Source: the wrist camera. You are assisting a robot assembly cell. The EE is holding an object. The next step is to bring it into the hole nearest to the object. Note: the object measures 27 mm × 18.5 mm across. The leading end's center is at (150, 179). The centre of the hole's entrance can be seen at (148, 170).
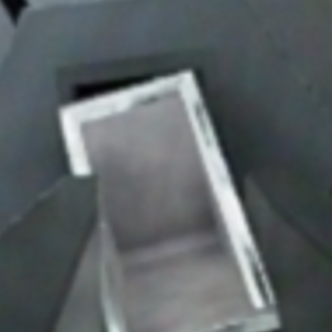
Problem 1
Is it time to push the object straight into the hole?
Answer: No. Roll the object 9° clockwise, as seen from its back end. Then push it straight in.
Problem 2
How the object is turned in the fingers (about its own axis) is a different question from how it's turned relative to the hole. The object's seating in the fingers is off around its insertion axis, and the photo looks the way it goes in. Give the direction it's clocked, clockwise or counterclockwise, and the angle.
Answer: counterclockwise, 15°
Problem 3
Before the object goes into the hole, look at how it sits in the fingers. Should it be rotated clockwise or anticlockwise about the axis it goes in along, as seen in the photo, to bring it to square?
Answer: It should be rotated clockwise.
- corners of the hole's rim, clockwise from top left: (70, 85), (203, 67), (224, 253), (95, 269)
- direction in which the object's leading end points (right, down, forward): [0.03, -0.15, 0.99]
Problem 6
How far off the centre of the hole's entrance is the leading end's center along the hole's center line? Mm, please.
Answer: Unclear from nearly end-on: probably 0 to 9 mm. A look from the side would help.
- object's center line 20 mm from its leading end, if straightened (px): (158, 215)
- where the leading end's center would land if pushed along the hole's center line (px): (148, 172)
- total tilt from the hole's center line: 1°
